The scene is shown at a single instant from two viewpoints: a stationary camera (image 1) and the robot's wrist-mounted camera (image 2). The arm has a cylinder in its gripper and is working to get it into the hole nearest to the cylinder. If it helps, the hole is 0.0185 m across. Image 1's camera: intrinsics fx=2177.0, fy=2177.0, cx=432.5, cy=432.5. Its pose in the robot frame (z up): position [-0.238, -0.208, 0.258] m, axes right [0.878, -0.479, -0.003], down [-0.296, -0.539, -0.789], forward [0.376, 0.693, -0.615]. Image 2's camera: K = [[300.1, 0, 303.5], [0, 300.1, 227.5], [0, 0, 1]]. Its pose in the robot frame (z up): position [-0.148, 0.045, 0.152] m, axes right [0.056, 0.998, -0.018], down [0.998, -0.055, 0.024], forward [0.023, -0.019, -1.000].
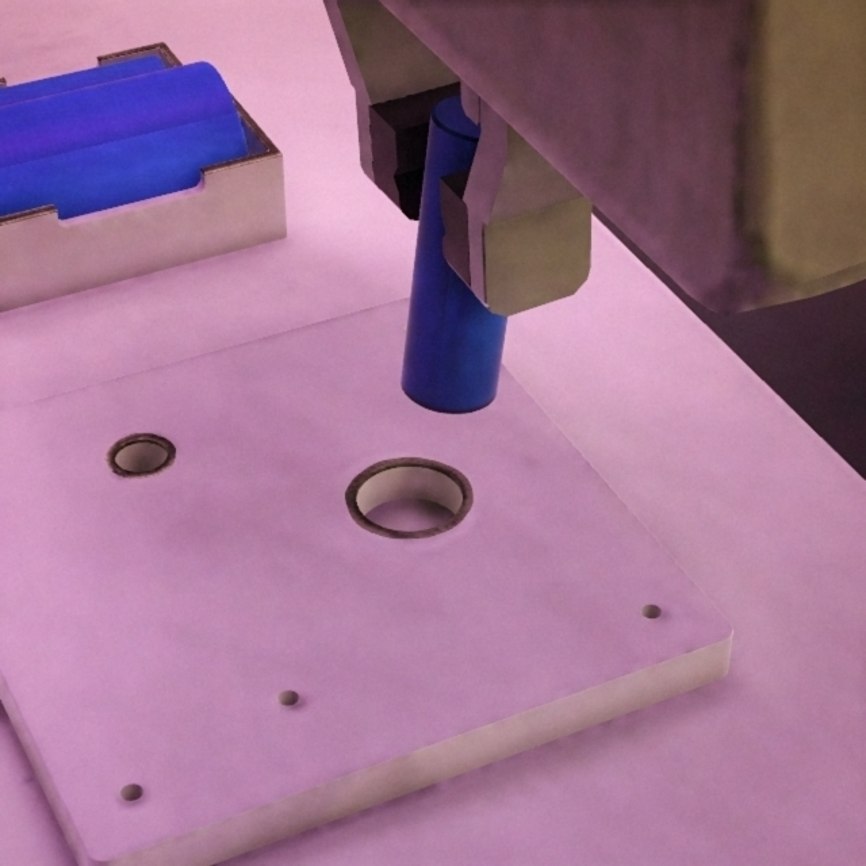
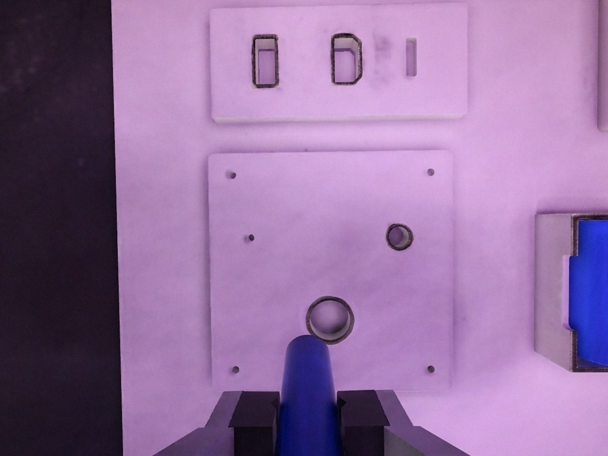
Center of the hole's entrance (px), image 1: (409, 496)
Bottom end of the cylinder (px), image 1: (448, 388)
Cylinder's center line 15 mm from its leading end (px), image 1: (459, 310)
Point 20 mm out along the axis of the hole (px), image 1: (408, 405)
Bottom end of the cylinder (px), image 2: (307, 354)
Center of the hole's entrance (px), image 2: (330, 320)
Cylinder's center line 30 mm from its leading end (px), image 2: (308, 419)
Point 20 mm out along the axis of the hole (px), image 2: (333, 337)
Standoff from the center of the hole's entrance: 29.5 mm
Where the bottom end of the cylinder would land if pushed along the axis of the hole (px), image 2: (307, 326)
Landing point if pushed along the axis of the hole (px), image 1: (448, 526)
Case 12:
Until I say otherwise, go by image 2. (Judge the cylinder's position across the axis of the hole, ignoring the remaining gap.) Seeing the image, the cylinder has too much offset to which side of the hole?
The left
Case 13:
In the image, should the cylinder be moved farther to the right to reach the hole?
Yes
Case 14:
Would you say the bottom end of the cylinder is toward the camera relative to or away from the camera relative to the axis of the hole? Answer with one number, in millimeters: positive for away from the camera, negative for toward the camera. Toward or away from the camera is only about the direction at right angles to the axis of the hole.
1.7
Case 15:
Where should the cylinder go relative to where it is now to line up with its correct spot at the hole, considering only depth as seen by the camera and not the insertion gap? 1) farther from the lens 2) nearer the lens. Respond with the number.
2
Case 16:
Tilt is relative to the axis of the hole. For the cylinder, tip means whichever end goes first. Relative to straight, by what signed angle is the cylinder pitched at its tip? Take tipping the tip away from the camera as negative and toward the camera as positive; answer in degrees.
+7°
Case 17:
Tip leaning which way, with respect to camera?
Toward the camera.
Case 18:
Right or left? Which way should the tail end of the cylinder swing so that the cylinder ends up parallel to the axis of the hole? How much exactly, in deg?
0 degrees
